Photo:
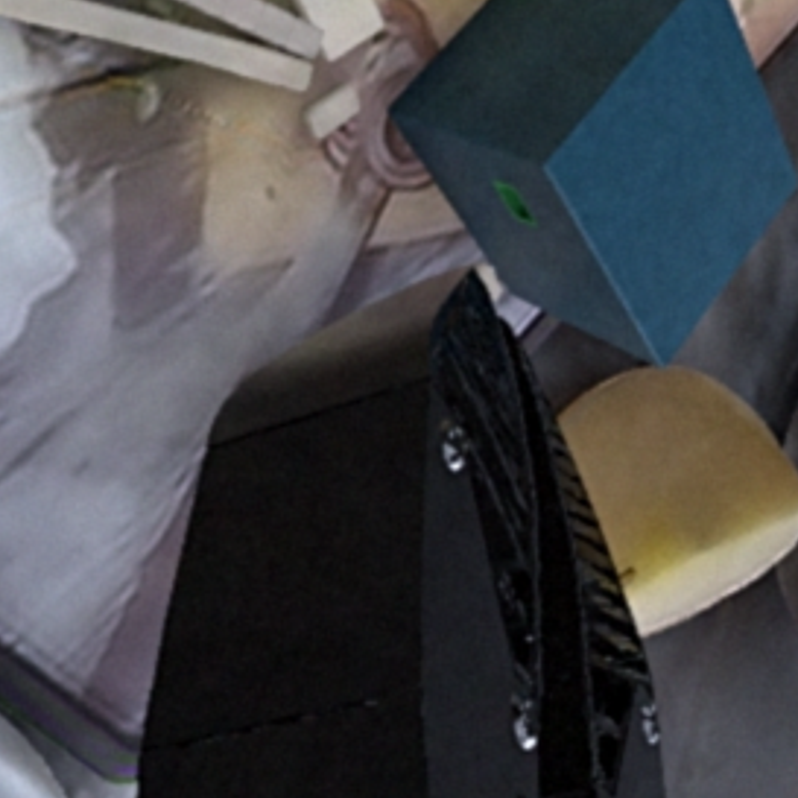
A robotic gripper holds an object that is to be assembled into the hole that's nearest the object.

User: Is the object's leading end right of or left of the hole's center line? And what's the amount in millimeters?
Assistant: Right, 3.9 mm
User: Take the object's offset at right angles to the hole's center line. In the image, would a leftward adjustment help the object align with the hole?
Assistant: Yes
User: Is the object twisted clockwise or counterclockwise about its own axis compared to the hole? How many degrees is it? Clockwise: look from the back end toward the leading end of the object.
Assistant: Can't tell exactly from this view: somewhere between 4° clockwise and 25° counterclockwise. A closer look or another angle would help.
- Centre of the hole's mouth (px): [515, 203]
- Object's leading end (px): [489, 274]
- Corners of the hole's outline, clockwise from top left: [495, 183], [514, 191], [534, 223], [515, 215]
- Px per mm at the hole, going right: 6.4
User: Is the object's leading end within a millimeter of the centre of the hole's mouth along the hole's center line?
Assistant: No
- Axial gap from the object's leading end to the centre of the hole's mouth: 10.9 mm
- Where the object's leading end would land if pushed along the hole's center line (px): [531, 222]
